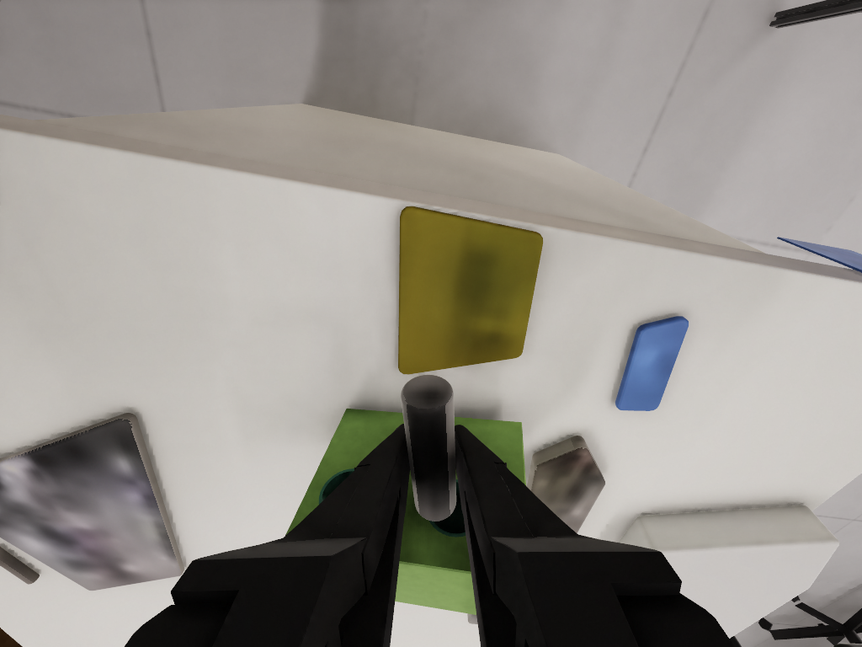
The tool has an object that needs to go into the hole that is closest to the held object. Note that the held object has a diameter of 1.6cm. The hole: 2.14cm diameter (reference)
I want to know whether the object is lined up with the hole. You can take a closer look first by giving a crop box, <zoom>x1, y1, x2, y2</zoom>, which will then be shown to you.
<zoom>340, 380, 560, 600</zoom>
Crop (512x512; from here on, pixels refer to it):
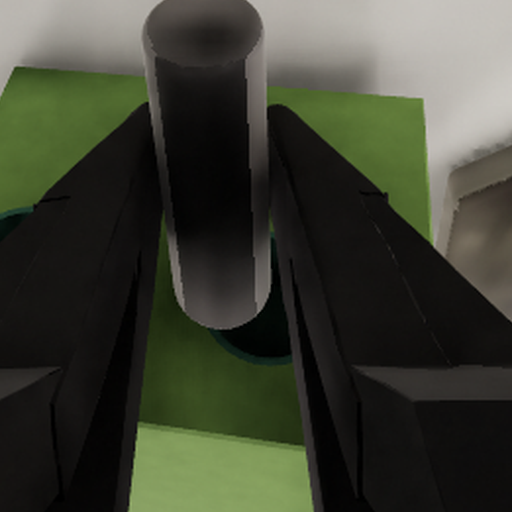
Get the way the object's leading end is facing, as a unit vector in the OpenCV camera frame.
[0.05, 0.85, 0.53]
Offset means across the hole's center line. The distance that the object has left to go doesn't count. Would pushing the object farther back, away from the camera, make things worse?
No
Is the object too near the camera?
Yes
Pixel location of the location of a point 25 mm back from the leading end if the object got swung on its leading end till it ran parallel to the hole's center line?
x=214, y=190
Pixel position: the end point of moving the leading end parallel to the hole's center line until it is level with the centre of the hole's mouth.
x=224, y=305
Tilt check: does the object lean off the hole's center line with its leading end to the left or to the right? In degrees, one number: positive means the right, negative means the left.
0
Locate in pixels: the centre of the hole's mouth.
x=269, y=294
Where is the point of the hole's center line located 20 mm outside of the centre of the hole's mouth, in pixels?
x=266, y=221
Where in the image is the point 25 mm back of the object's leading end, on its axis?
x=215, y=190
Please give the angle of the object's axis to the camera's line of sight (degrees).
31
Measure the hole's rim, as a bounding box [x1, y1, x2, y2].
[206, 237, 332, 358]
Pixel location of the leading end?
x=223, y=286
